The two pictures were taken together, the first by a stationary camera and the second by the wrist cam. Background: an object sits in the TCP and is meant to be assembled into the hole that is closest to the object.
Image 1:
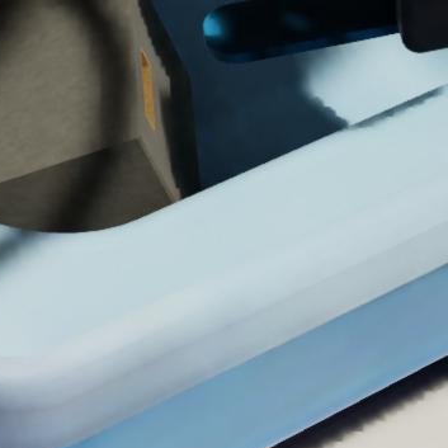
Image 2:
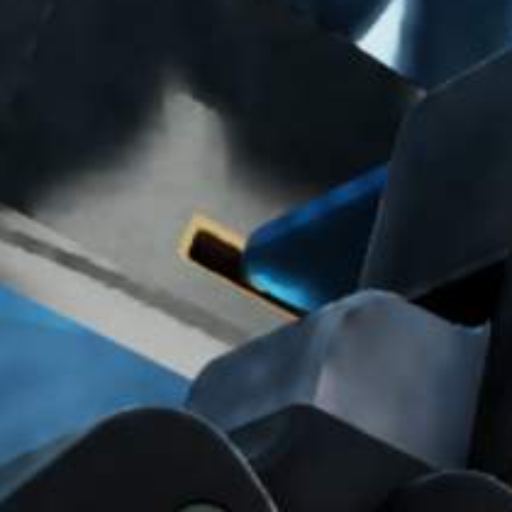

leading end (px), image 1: (204, 38)
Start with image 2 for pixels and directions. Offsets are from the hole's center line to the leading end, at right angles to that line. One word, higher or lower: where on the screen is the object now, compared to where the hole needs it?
lower
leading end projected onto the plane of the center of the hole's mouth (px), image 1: (139, 60)
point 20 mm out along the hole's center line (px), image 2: (369, 267)
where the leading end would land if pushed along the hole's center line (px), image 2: (217, 291)
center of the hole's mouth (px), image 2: (259, 273)
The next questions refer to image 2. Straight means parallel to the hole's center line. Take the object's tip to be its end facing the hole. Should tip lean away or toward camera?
away
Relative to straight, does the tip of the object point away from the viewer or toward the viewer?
toward
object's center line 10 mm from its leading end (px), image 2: (343, 260)
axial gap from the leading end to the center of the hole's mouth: 1.29 cm
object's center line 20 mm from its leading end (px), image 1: (312, 18)
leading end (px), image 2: (284, 289)
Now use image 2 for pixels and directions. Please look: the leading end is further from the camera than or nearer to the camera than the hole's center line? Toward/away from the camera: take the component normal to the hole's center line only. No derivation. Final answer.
nearer
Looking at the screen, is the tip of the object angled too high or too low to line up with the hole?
Too low
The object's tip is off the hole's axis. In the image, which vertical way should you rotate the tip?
Up
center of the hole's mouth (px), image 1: (147, 88)
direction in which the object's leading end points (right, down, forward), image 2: [-0.57, 0.31, 0.76]
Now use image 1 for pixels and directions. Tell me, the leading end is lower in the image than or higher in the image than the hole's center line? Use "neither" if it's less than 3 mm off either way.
higher
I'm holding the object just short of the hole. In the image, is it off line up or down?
up
